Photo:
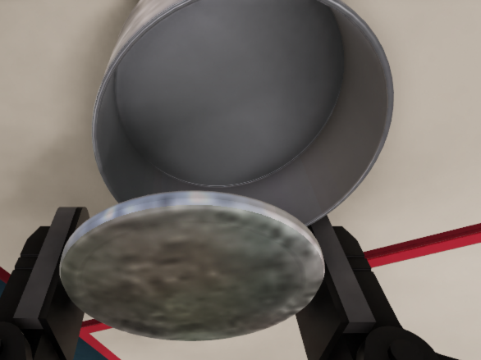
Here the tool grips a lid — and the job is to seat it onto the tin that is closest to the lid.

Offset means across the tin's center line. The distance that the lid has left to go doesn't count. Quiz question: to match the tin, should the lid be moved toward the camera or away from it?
Toward it

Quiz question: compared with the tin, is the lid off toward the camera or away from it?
Away from it

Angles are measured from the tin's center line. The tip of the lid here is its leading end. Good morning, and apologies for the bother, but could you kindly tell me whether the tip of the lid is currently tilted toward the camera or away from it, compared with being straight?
Toward

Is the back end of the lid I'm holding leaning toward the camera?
No.

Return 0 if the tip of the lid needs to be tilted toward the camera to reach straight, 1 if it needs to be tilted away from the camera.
1

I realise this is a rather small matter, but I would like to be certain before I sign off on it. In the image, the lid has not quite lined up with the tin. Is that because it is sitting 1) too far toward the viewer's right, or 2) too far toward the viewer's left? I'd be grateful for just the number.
2
